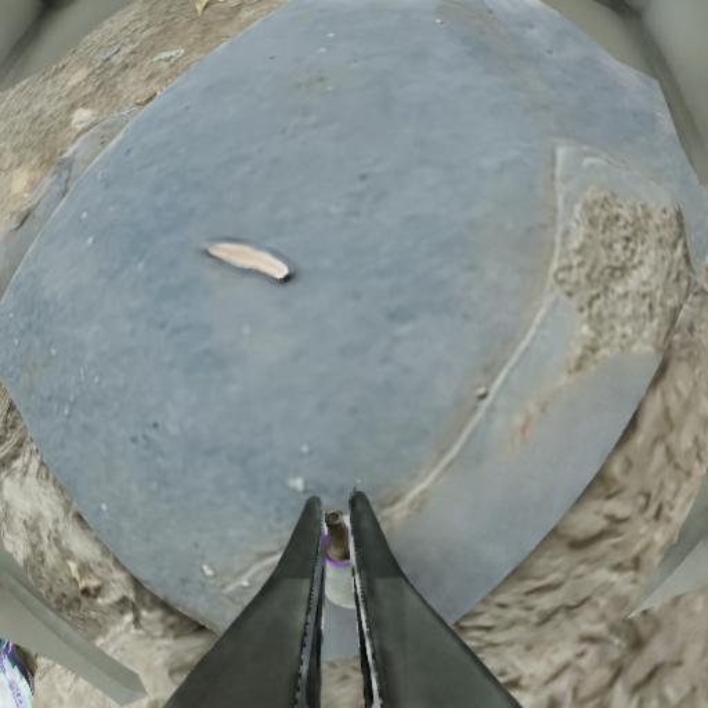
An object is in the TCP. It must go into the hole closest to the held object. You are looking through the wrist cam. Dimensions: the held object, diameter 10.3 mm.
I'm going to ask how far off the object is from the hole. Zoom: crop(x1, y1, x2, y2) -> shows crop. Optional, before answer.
crop(280, 470, 440, 630)
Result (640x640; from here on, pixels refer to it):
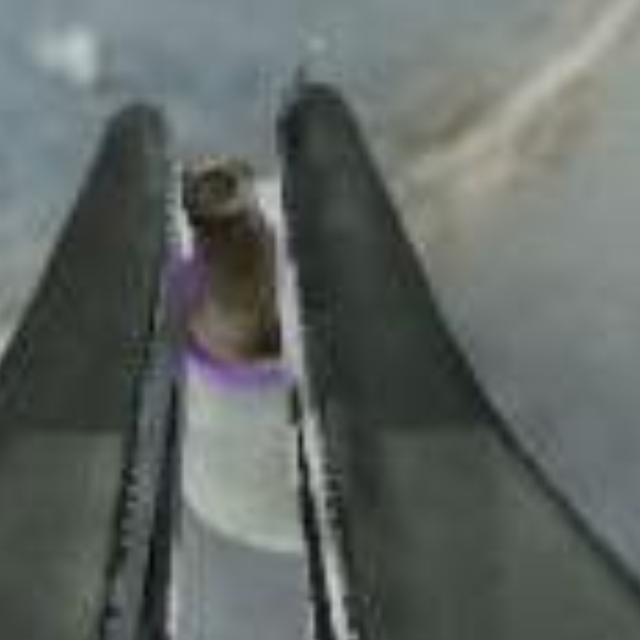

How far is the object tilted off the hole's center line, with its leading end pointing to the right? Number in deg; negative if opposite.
0

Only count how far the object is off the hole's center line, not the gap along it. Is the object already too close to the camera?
Yes

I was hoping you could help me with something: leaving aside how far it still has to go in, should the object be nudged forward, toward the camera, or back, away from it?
back
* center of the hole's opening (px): (251, 300)
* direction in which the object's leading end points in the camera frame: [0.10, 0.84, 0.53]
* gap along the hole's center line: 12 mm
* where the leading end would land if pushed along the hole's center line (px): (271, 375)
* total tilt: 0°
